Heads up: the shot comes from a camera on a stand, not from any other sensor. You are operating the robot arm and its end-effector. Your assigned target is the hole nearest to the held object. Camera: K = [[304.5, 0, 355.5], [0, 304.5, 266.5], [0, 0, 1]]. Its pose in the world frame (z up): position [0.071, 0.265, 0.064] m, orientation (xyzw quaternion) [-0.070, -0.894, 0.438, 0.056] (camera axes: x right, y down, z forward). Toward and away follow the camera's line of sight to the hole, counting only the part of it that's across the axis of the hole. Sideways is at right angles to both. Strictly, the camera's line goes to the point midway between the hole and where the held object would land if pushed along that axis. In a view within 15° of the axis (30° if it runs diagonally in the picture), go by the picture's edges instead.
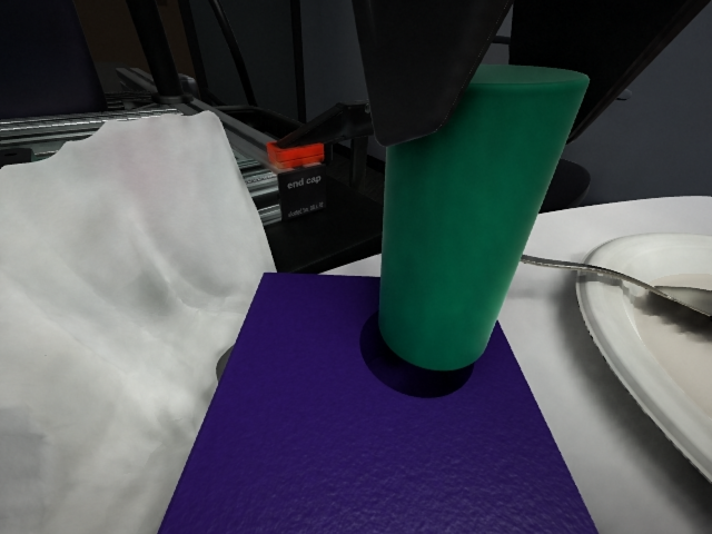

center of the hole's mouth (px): [416, 343]
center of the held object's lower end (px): [431, 325]
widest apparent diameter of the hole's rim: 118 px
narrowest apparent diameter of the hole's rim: 90 px
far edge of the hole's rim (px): [426, 306]
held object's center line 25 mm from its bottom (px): [446, 249]
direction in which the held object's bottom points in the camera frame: [0.01, 0.79, 0.61]
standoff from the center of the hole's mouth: 1.5 mm
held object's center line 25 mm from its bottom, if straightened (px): [452, 249]
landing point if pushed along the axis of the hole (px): [430, 328]

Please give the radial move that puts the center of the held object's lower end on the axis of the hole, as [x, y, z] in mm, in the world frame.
[5.6, 4.3, 0.0]

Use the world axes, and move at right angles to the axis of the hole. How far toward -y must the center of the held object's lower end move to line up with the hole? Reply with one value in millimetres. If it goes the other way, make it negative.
-4.3

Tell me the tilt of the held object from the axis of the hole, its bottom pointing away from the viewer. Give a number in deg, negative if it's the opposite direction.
1

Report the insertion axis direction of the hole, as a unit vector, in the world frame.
[0.00, 0.00, -1.00]

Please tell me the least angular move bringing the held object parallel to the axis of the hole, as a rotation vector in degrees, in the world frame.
[-1, -3, 0]

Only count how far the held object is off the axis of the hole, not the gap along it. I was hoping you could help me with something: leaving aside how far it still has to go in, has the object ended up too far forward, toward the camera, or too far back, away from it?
back

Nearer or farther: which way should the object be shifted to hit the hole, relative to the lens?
Nearer

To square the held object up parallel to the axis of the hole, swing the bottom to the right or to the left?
left

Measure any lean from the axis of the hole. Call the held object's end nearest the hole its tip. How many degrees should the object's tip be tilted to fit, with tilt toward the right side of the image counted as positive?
-3°
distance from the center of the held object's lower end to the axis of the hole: 7.0 mm
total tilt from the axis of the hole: 3 degrees
